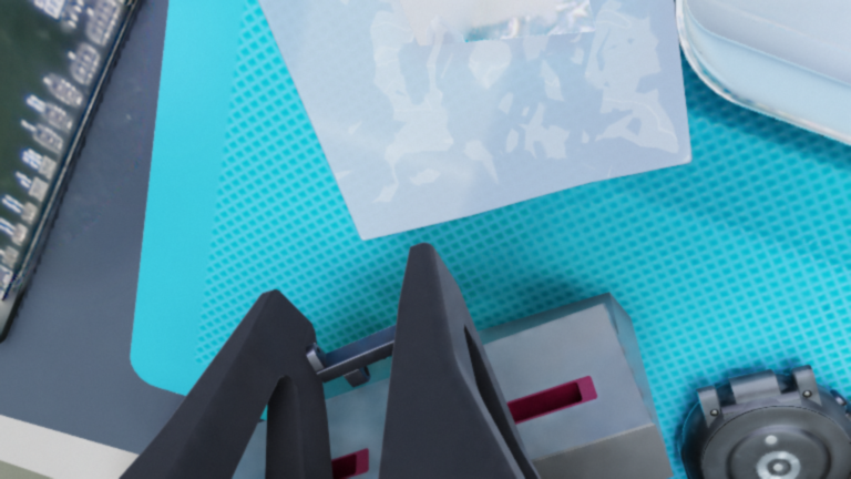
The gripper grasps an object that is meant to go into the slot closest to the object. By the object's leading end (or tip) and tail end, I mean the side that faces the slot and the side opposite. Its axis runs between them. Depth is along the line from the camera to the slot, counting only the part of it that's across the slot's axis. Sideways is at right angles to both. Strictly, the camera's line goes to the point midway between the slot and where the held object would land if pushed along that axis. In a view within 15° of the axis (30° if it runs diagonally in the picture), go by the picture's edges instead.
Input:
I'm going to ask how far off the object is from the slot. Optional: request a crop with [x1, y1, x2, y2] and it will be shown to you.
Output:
[230, 39, 670, 479]
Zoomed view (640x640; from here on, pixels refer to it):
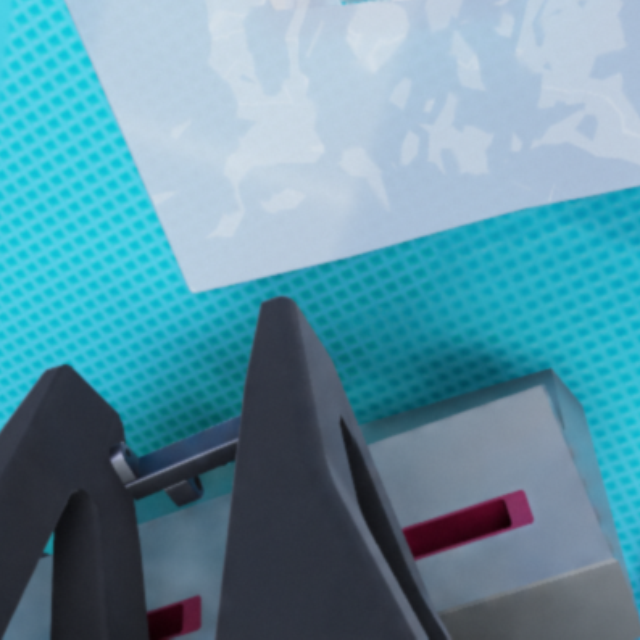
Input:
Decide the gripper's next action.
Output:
Roll the object 3 degrees clockwise, as seen from its tail end. Move the object 14 mm to the right and 6 mm nearer to the camera. Then push it straight in.
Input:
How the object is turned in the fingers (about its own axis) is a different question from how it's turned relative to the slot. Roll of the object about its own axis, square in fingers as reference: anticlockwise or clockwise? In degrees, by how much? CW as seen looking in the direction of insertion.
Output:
Anticlockwise, 7 degrees
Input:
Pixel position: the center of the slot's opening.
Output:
x=413, y=542
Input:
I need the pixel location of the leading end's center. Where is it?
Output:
x=247, y=475
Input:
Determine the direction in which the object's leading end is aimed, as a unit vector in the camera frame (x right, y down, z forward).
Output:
[0.41, 0.71, 0.57]
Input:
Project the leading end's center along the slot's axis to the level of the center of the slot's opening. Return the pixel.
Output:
x=310, y=566
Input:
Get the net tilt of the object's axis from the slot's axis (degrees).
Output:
1 degree
